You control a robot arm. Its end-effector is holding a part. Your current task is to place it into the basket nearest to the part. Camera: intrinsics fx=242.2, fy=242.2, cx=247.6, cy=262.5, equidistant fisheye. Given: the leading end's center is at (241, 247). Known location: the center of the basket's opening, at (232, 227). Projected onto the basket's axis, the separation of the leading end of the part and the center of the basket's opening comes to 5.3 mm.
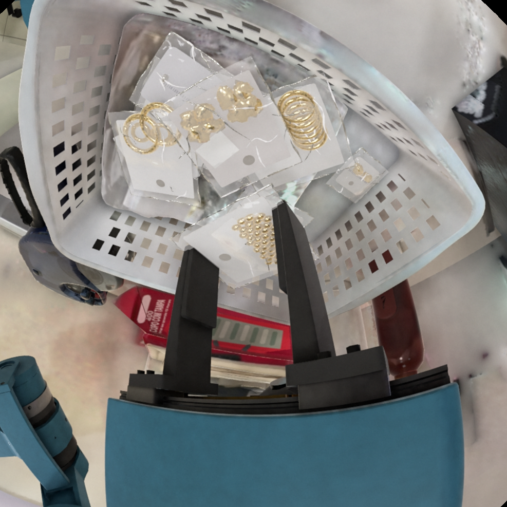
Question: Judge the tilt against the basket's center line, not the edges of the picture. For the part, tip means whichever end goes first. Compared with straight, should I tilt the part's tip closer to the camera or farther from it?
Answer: Closer to the camera.
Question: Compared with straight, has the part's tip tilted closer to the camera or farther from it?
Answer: Farther from the camera.
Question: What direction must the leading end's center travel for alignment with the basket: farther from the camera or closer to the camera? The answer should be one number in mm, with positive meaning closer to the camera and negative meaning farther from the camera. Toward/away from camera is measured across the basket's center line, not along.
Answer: 9.4
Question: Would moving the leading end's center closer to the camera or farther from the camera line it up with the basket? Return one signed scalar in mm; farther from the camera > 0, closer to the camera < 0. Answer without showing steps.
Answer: -9.4
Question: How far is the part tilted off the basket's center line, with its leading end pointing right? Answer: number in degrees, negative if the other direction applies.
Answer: -4
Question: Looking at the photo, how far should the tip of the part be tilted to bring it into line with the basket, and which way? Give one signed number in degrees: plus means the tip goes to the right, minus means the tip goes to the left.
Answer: 4°
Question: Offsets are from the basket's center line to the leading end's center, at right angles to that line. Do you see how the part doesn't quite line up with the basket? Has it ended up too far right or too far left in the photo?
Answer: It's ended up too far right.
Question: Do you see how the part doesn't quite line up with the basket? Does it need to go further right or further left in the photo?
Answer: It needs to go further left.
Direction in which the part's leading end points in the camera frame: [0.00, -0.79, 0.61]
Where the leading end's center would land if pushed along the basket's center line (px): (242, 240)
